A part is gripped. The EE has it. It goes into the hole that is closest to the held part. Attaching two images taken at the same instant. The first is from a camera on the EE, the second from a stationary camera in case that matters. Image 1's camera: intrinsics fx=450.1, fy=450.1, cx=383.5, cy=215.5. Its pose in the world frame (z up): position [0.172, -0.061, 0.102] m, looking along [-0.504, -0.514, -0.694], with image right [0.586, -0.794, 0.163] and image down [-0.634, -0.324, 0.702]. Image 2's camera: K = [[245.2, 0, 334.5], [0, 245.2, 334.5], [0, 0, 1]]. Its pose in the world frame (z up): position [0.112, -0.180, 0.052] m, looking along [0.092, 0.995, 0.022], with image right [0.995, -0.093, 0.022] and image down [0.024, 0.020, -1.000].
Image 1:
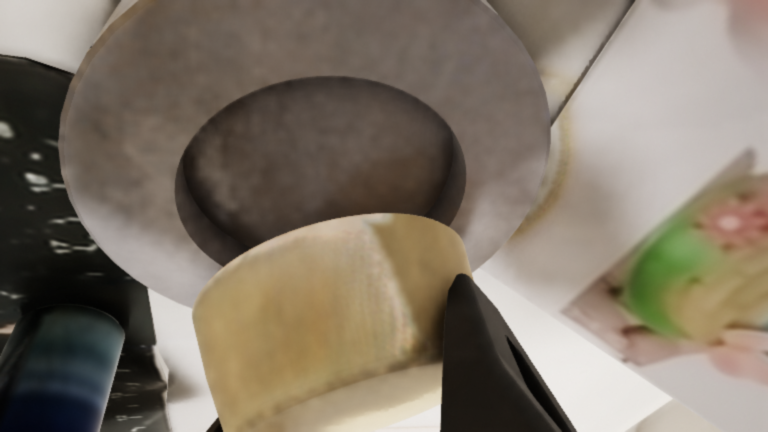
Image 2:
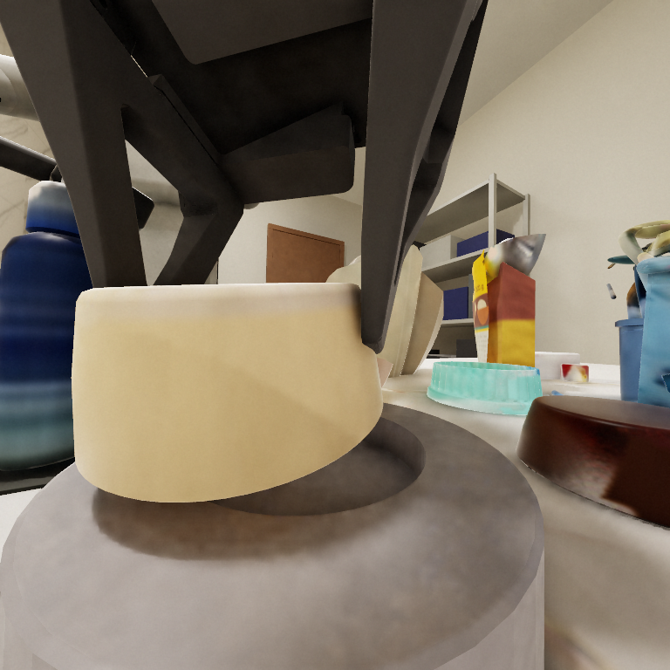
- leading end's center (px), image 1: [337, 293]
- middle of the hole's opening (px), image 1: [328, 205]
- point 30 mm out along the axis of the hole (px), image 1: [340, 311]
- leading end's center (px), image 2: [254, 397]
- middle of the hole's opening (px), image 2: [306, 436]
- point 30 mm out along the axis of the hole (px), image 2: [308, 336]
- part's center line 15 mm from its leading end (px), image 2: [249, 340]
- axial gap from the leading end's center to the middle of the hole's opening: 14.0 mm
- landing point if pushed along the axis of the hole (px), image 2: [252, 451]
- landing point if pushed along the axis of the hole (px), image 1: [332, 249]
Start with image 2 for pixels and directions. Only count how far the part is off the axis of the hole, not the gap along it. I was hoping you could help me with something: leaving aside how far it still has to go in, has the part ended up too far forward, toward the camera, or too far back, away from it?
forward
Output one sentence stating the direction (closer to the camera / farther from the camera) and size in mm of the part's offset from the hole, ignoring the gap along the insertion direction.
The part is 7.9 mm closer to the camera.
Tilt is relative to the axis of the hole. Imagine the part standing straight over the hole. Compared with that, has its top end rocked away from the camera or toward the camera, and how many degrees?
Toward the camera, 11.5 degrees.
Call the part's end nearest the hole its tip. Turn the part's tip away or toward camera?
toward
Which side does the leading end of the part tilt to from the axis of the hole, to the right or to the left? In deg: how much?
5.1° right
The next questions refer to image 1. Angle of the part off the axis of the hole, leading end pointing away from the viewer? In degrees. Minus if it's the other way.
-10.2
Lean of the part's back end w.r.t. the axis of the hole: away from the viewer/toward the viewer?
away
